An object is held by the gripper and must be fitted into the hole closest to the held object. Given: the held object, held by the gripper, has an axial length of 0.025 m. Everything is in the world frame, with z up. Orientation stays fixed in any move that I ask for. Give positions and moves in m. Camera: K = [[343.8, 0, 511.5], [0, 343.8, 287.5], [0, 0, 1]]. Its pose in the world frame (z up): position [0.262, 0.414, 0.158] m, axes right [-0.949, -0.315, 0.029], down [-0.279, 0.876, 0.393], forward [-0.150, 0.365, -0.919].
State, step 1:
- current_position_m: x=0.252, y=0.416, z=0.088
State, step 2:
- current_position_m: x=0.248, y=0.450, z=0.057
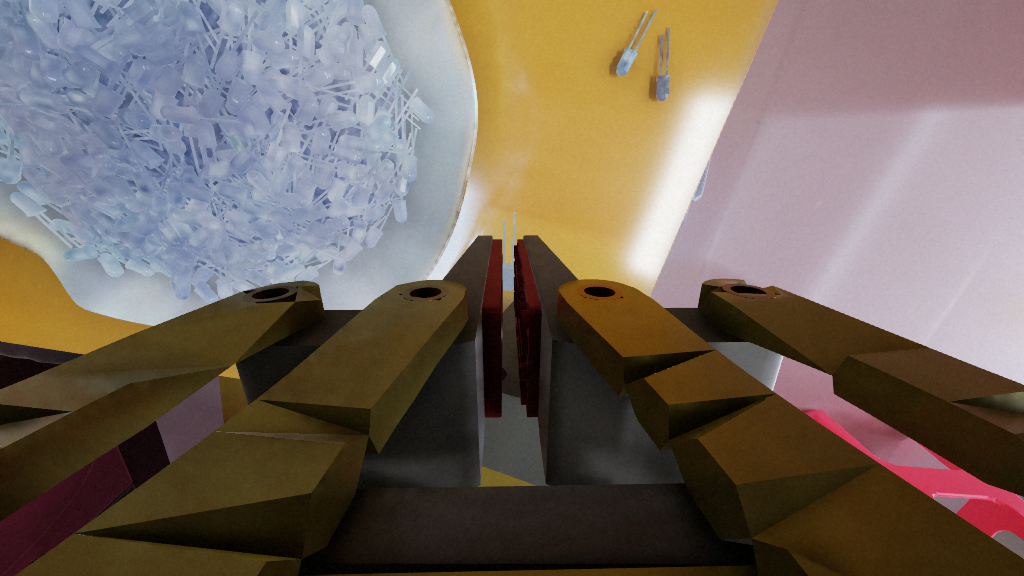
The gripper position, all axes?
x=0.248, y=0.450, z=0.057
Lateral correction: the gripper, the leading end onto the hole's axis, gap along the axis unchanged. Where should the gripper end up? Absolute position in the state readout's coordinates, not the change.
x=0.252, y=0.451, z=0.062
